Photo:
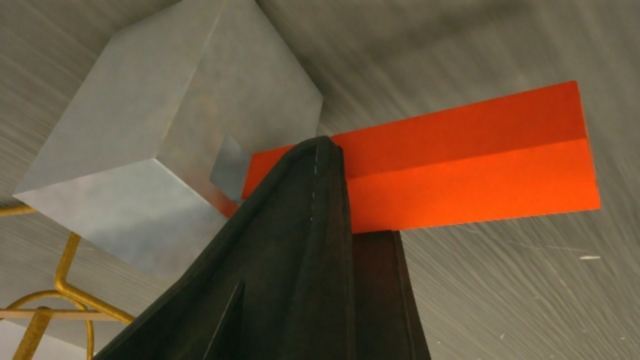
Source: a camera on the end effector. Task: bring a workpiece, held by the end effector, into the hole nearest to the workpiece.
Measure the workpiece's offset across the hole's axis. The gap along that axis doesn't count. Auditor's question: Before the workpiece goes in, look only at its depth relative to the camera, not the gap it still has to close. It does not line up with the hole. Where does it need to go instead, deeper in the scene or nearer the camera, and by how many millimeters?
Nearer the camera, 8.1 mm
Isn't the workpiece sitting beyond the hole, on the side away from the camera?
Yes
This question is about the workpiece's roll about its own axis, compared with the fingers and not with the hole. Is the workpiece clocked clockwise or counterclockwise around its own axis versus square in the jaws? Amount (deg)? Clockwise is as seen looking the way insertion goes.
0°
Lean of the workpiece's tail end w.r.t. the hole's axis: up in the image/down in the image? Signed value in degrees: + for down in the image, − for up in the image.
0
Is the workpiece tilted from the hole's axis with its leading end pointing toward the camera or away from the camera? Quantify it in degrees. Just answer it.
away, 1°
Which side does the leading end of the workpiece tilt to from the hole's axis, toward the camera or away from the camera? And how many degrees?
away, 1°
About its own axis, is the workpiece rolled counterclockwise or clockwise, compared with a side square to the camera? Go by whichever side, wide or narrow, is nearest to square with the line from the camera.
clockwise
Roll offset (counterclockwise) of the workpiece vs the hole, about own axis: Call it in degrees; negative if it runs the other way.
4
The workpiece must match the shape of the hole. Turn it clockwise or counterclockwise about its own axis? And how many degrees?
clockwise, 4°
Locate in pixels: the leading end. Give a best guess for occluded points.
[274, 199]
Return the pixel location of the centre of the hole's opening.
[250, 186]
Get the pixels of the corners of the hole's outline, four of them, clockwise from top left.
[226, 131], [284, 191], [272, 236], [208, 180]
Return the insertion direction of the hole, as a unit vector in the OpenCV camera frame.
[-0.86, 0.16, 0.49]
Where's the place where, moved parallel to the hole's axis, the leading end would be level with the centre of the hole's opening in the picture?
[271, 200]
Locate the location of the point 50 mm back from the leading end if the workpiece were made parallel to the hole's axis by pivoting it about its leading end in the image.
[456, 168]
